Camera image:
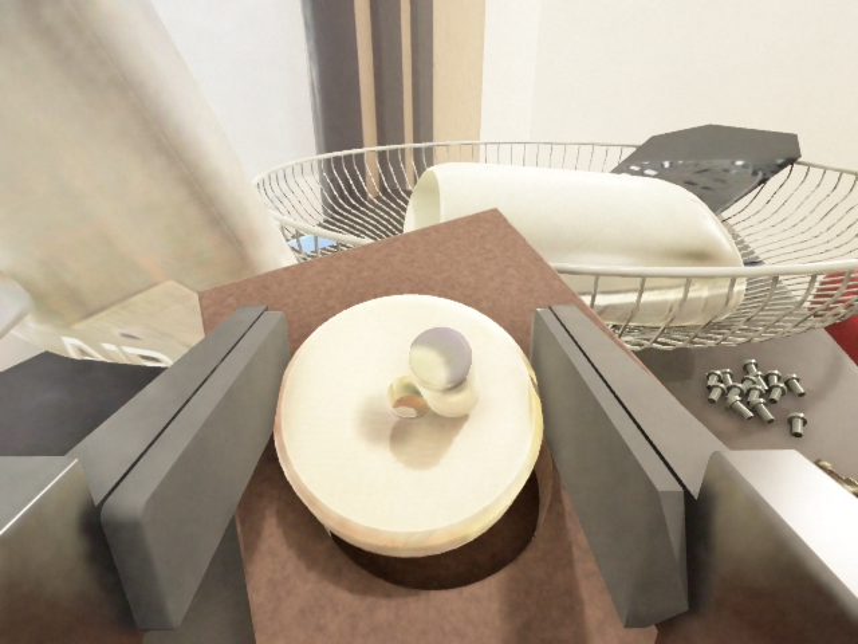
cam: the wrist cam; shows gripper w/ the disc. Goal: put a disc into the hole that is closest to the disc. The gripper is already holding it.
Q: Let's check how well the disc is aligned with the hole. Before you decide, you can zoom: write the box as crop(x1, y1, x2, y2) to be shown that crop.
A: crop(240, 134, 750, 644)
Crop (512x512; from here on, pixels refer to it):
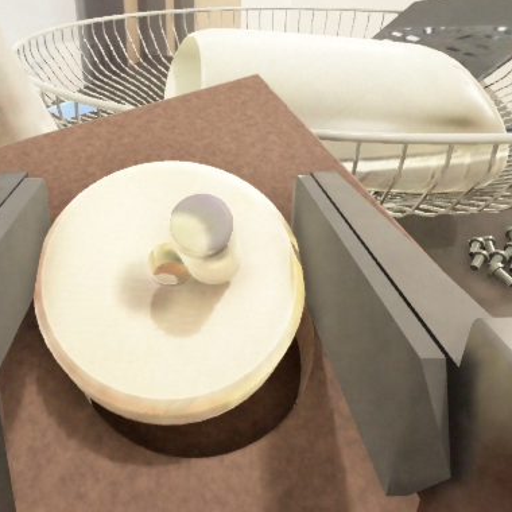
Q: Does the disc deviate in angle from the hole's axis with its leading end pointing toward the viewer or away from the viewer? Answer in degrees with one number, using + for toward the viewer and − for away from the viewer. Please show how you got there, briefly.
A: If it were straight, the disc would be seen about 29° from end-on
It's seen about 22° from end-on
Its tail end leans 29 - 22 = 7° toward the viewer, so its leading end points away from the viewer
So: -7
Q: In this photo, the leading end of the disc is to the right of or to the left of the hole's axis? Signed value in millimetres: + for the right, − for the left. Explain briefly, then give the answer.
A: Leading end at [171, 293], hole at [193, 322]
Gap along the axis ≈ 5.2 mm
Pushed straight in, it lands at [172, 308]
Its miss has a component of 20.0 px to the left
Scale that way ≈ 5.62 px/mm
Offset = 20.0 / 5.62 = 3.6 mm
So: -3.6
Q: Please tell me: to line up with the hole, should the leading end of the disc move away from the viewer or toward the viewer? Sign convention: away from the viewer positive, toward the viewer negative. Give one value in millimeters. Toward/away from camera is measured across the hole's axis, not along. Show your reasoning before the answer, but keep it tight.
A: Leading end at [171, 293], hole at [193, 322]
Gap along the axis ≈ 5.2 mm
Pushed straight in, it lands at [172, 308]
Its miss has a component of 15.7 px away from the viewer
Scale that way ≈ 5.23 px/mm
Offset = 15.7 / 5.23 = 3.0 mm
So: -3.0
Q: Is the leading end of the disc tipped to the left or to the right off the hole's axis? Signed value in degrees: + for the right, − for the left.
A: -1
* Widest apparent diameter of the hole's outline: 242 px
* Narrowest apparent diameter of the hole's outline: 230 px
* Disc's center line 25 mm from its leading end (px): [168, 218]
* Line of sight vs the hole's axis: 25°
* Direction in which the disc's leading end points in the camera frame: [-0.02, 0.57, 0.82]
